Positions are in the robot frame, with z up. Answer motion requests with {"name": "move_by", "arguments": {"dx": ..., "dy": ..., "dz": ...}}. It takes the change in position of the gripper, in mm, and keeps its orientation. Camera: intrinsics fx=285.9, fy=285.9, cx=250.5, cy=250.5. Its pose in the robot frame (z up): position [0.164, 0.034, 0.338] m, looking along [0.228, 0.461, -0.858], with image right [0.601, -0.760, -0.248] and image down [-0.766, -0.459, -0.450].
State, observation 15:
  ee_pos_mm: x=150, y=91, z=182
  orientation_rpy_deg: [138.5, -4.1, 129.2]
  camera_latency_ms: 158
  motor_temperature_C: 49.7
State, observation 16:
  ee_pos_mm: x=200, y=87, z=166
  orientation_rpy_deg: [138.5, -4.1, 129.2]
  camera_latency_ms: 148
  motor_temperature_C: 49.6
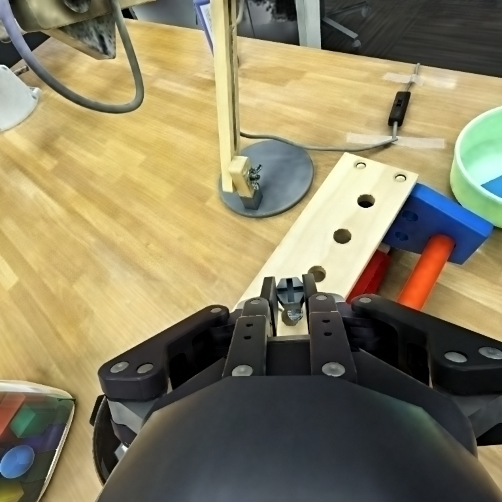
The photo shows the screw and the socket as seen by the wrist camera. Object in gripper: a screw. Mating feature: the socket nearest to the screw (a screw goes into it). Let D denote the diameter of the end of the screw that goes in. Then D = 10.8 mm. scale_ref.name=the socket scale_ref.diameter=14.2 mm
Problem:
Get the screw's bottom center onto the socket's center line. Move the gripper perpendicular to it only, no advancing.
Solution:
{"name": "move_by", "arguments": {"dx": -2, "dy": 4, "dz": 0}}

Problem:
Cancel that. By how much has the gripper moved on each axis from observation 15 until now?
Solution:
x=50, y=-4, z=-16

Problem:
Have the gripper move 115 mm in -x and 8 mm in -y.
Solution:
{"name": "move_by", "arguments": {"dx": -115, "dy": -8, "dz": 0}}
